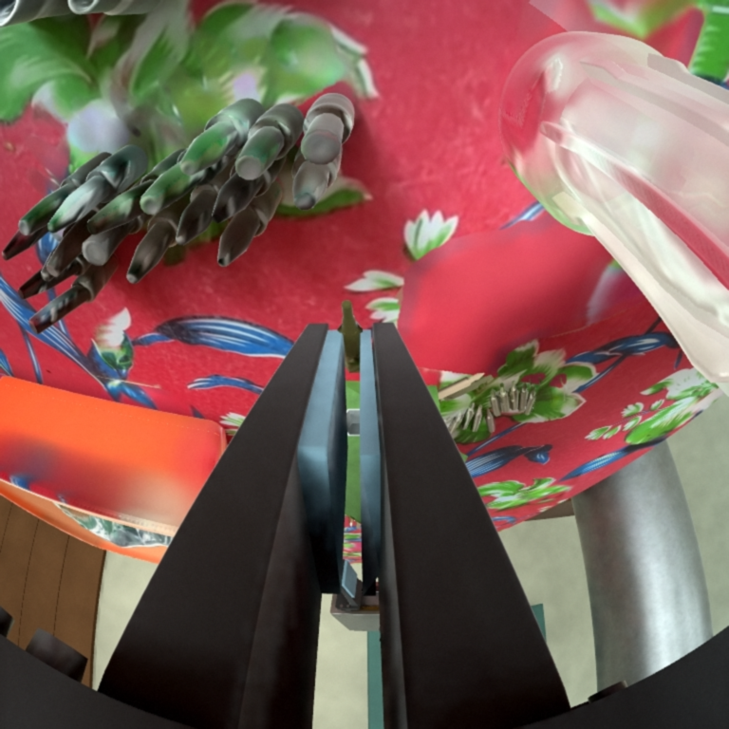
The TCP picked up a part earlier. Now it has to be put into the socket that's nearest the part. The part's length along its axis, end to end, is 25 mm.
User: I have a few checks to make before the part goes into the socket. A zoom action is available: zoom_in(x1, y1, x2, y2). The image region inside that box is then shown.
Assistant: zoom_in(280, 240, 510, 470)
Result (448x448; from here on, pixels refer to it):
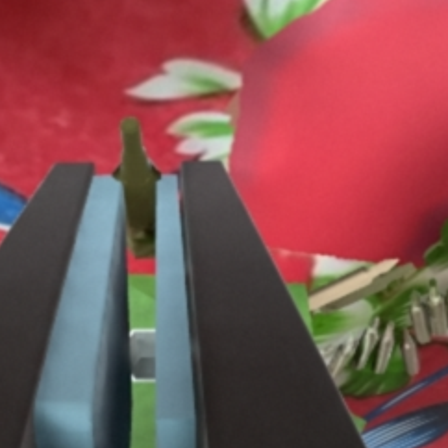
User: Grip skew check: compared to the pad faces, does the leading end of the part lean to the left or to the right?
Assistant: Right
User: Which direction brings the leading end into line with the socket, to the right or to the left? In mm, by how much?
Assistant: Left, 1.7 mm
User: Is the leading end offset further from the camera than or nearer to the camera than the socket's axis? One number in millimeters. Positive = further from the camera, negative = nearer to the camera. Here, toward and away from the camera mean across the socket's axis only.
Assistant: 3.3
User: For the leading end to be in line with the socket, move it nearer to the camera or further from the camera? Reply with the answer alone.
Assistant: Nearer
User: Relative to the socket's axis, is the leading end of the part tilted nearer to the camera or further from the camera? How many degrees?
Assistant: 0 degrees
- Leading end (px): (145, 245)
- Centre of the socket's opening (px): (151, 355)
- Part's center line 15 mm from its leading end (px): (137, 181)
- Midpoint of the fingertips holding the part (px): (140, 298)
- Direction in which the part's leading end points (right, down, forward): [0.03, 0.42, 0.90]
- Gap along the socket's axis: 33.5 mm
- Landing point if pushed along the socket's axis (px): (158, 334)
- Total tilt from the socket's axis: 0 degrees
